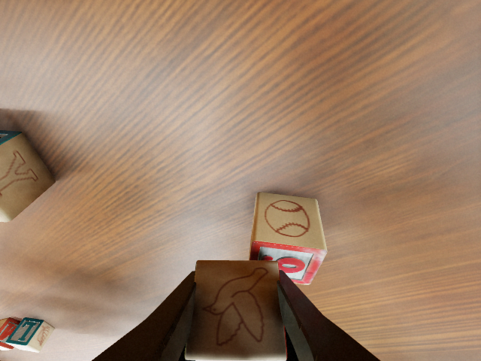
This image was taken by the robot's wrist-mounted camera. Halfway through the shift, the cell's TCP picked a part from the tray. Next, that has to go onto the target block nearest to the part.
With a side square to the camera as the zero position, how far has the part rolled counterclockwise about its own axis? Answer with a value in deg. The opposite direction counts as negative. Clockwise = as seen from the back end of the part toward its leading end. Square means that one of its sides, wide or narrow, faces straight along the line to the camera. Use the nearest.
1

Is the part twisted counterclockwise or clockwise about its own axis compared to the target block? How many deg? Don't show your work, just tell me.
Counterclockwise, 2°

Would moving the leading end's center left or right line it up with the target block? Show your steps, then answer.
Leading end at (237, 270), target block at (283, 265)
Gap along the axis ≈ 5.1 mm
Pushed straight on, it lands at (239, 260)
Its miss has a component of 44.7 px left
Scale that way ≈ 2.31 px/mm
Offset = 44.7 / 2.31 = 19.4 mm
=> Right

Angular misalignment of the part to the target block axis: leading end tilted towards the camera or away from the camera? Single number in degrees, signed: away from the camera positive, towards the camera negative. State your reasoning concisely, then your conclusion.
If it were straight, the part would be seen about 62° from end-on
It's seen about 74° from end-on
Its back end leans 74 - 62 = 12° away from the camera, so its leading end points towards the camera
=> -12

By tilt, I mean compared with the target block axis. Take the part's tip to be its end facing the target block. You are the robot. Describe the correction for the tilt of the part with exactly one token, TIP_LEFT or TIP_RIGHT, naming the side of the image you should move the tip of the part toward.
TIP_RIGHT

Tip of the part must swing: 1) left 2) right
2

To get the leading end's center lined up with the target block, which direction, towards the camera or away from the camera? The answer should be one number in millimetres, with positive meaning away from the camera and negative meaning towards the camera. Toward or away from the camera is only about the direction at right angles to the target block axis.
1.0

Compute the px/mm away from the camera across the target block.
1.2

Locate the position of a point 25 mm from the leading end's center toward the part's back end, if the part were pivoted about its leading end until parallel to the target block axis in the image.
(228, 340)
